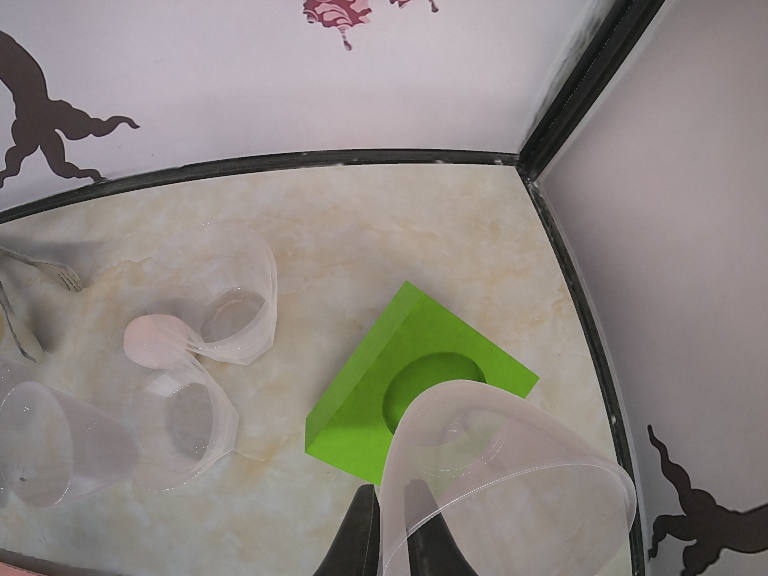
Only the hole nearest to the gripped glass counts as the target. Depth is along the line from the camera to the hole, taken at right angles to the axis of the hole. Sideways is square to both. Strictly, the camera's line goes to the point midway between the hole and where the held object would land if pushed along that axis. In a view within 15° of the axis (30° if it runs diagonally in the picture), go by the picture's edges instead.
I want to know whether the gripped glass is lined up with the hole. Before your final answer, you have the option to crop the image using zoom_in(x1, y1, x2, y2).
zoom_in(290, 166, 700, 576)
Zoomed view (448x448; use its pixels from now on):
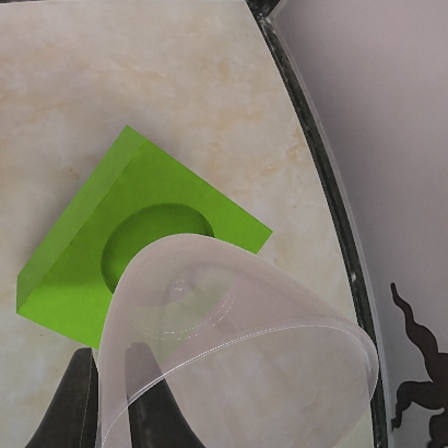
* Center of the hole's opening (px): [160, 258]
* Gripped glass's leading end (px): [178, 287]
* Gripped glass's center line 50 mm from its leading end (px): [214, 366]
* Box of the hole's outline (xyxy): [101, 202, 215, 307]
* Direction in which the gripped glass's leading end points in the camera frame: [-0.04, -0.12, 0.99]
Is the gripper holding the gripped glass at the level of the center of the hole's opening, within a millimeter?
No
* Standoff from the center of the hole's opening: 31.0 mm
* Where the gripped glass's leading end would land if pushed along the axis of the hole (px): [156, 252]
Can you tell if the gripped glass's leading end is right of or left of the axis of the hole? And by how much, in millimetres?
Left, 0.1 mm
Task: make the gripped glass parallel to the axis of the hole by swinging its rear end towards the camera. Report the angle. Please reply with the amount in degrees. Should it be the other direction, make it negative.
-7
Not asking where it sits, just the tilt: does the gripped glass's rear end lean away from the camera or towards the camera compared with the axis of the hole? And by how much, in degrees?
Towards, 7°
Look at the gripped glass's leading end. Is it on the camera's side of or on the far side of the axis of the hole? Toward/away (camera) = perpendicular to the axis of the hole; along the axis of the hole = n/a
Camera's side
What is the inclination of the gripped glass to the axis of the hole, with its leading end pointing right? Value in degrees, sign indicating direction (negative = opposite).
5
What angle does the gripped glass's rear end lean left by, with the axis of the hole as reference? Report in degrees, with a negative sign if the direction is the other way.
5
